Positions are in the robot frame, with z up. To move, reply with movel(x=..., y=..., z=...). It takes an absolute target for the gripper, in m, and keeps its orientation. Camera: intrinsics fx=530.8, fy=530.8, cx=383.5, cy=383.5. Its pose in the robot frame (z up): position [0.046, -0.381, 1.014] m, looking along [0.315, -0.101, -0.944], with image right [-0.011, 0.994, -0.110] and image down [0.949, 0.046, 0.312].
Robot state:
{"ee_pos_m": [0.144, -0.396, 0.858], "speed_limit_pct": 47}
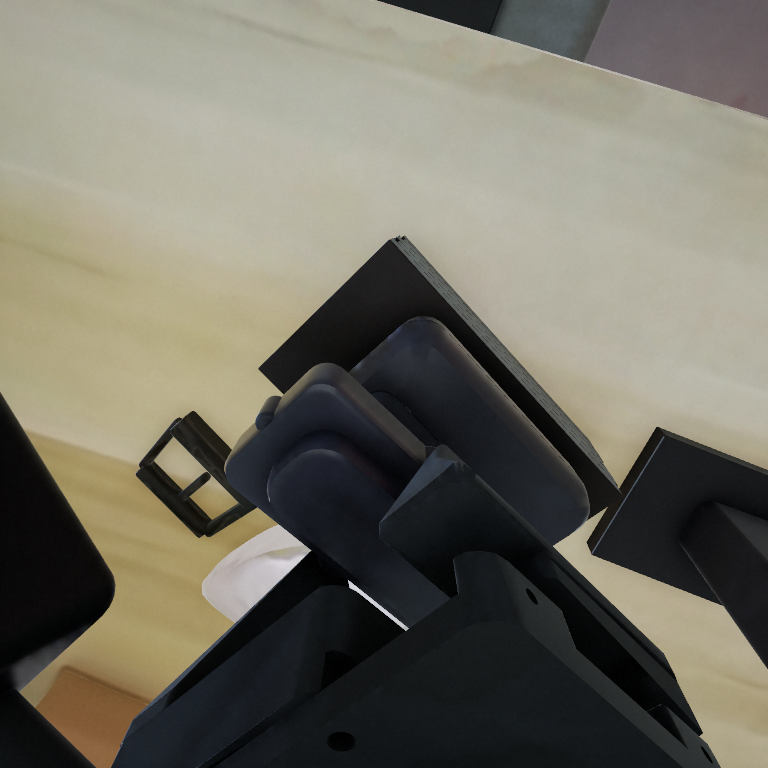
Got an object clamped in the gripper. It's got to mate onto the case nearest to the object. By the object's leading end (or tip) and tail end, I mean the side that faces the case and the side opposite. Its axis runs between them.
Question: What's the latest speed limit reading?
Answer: 47%
